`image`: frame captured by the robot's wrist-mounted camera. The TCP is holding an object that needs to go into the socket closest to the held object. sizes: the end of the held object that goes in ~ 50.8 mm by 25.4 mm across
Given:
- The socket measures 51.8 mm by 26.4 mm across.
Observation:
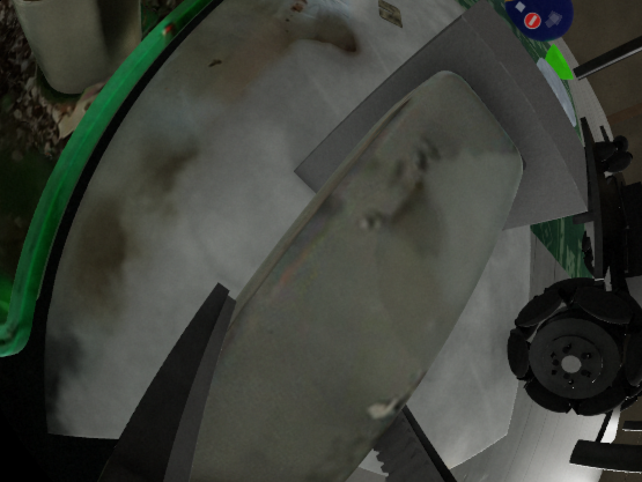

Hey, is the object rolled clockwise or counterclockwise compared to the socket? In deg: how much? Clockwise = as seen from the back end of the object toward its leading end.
0.0 deg
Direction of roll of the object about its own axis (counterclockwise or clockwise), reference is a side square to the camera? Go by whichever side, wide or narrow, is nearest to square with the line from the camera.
clockwise
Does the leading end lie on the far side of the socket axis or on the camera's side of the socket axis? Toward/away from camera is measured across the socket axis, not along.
camera's side
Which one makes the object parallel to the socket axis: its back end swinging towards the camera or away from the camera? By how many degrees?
8.6 deg towards
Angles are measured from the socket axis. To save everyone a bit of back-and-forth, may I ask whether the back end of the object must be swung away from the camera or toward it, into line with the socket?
Toward
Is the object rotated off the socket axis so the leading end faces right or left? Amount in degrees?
3.3 deg right
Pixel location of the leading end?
(469,124)
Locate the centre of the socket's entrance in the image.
(471,132)
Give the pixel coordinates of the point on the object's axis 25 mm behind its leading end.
(443,169)
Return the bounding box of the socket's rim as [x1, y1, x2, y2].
[409, 66, 529, 185]
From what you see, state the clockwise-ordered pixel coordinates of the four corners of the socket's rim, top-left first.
(409,100), (454,66), (529,168), (481,185)
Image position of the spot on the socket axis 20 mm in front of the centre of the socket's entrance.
(458,162)
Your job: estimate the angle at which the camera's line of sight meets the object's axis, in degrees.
43.6
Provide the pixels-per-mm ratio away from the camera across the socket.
1.9
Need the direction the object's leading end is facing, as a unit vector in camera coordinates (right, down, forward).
[0.55, -0.76, 0.36]
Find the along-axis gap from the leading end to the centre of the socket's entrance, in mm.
5.9
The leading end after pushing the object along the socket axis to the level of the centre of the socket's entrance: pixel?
(472,116)
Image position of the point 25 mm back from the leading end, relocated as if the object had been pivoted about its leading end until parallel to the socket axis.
(450,164)
